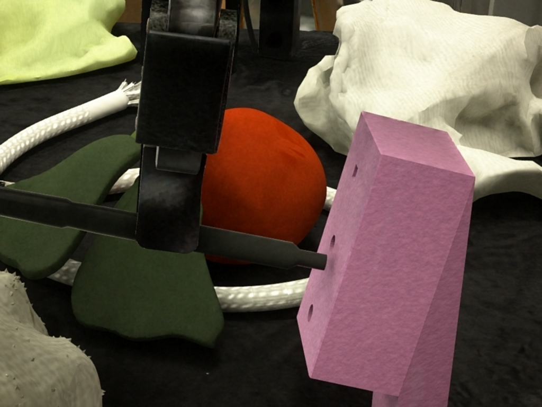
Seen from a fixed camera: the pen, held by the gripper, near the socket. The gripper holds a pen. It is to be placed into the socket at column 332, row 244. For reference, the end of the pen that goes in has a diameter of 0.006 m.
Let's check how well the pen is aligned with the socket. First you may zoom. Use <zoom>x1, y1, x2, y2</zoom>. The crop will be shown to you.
<zoom>230, 220, 360, 350</zoom>
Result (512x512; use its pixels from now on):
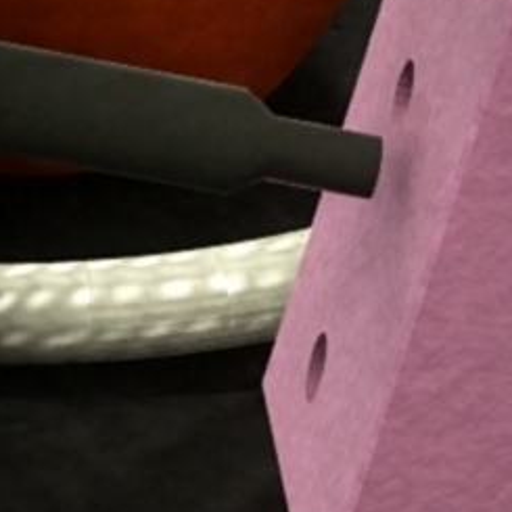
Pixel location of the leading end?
[375, 167]
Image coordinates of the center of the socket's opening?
[402, 95]
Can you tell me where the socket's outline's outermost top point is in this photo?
[410, 59]
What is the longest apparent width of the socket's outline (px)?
75 px
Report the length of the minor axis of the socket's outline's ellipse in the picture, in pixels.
16 px
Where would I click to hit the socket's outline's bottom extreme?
[394, 132]
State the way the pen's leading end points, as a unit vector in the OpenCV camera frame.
[0.98, 0.19, 0.11]
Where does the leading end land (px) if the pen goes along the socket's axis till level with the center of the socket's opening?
[402, 174]
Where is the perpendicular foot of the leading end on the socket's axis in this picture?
[375, 89]
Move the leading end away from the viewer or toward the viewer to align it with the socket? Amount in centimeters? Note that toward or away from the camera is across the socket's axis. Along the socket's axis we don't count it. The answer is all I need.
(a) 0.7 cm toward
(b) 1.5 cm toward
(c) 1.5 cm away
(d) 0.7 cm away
d
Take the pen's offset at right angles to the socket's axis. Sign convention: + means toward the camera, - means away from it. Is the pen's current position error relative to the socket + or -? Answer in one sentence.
The error is +.
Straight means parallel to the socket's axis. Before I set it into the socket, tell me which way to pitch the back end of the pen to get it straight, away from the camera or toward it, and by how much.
Toward the camera by 4°
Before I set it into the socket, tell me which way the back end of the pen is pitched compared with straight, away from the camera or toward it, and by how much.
Away from the camera by 4°
